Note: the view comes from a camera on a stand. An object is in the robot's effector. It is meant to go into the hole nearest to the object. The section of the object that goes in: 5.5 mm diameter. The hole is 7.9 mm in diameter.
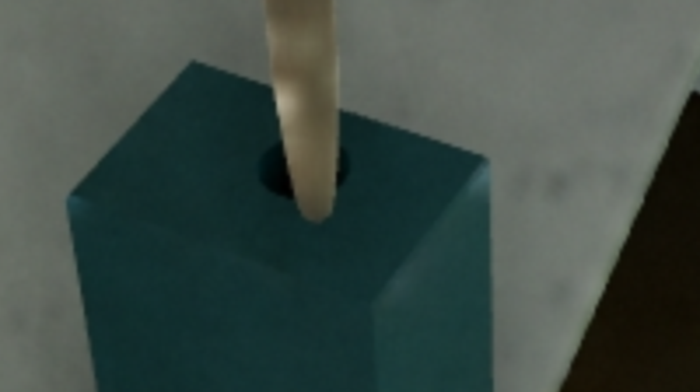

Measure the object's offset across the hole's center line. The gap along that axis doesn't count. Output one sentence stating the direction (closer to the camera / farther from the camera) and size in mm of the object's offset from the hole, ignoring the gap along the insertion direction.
The object is 9 mm closer to the camera.
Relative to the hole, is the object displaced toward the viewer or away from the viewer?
Toward the viewer
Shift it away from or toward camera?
Away
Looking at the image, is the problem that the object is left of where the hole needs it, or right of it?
It's right of it.
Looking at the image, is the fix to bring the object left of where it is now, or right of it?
The fix is to bring it left.
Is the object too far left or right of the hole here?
right
